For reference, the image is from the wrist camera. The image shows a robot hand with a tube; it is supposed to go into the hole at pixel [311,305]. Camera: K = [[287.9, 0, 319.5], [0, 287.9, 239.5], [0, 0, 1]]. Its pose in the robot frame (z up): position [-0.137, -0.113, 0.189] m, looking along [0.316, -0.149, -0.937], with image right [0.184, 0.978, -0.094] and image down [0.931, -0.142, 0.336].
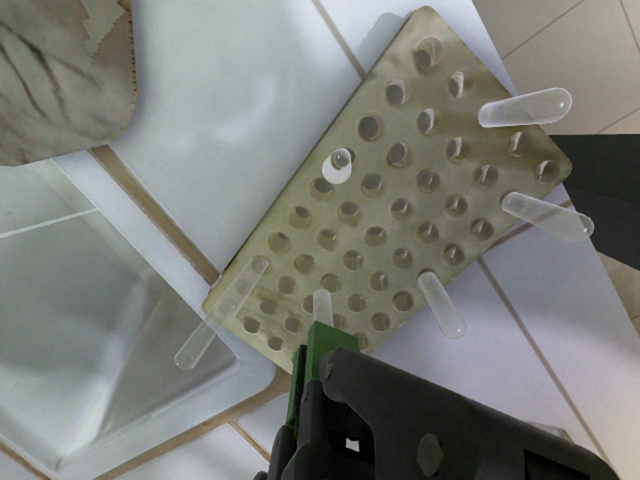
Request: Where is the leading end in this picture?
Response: (321, 296)
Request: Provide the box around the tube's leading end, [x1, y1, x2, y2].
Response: [312, 288, 330, 303]
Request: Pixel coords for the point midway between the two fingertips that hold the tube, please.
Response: (324, 347)
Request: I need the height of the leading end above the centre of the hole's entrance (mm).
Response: 1.3 mm
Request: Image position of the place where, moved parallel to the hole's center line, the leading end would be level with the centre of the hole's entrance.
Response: (321, 295)
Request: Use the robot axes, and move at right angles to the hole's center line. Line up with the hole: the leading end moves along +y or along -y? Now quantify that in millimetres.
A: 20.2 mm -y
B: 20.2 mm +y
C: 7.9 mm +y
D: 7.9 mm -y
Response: D
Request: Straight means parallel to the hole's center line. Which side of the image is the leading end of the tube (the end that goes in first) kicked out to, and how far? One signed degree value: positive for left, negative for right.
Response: 7°
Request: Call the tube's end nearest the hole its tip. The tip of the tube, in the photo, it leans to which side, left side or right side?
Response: left
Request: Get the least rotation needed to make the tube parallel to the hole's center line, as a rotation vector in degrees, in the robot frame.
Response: [7, -2, 0]
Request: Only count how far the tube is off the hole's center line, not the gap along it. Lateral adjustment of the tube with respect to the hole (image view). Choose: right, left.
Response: Left
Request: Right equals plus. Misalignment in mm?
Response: 5.0 mm
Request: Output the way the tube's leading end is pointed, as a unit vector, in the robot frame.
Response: [-0.03, -0.12, -0.99]
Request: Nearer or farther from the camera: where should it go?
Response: farther
